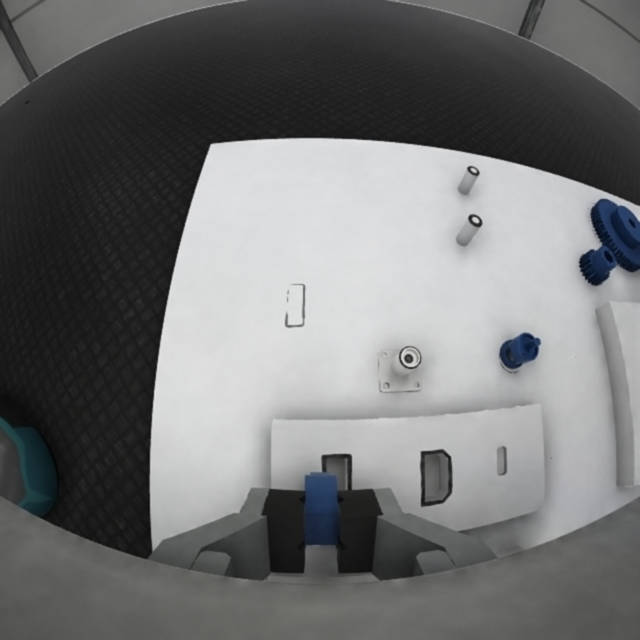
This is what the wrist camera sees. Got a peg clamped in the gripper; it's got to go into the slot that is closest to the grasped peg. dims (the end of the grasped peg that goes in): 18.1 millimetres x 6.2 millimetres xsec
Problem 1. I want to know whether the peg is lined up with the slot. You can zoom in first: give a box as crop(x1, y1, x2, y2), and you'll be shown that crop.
crop(260, 430, 390, 560)
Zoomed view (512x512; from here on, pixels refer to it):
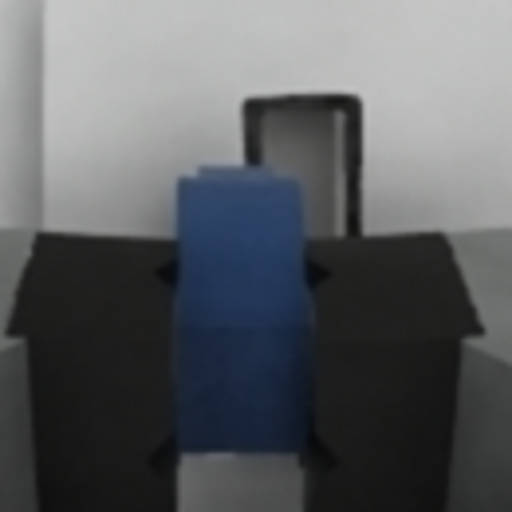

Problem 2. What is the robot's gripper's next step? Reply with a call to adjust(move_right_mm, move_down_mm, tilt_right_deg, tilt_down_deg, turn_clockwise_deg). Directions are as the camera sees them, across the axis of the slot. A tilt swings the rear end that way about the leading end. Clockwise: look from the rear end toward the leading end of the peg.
adjust(6.2, -3.2, 0, -7, 0)

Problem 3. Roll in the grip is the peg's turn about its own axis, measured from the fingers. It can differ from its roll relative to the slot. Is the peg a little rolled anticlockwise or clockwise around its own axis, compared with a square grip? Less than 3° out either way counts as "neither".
neither

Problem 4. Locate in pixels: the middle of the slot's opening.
(303, 213)

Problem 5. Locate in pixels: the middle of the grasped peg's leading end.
(235, 267)

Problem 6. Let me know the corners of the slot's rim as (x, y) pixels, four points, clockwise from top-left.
(261, 110), (346, 109), (345, 313), (260, 315)

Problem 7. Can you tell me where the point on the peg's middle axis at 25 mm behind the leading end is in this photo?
(242, 388)

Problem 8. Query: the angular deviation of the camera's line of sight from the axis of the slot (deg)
10°

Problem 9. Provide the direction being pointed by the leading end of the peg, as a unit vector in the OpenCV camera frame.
[-0.02, 0.23, 0.97]

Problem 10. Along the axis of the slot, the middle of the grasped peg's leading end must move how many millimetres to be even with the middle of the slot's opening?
Can't tell exactly from nearly end-on: roughly 4 to 16 mm. A look from the side would help.

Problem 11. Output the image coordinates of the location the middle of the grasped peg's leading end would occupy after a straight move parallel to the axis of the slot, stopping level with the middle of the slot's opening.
(233, 248)

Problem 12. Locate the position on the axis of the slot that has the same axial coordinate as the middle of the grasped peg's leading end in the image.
(311, 230)

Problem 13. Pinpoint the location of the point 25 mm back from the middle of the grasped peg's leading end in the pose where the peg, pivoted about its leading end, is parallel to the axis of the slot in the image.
(241, 345)
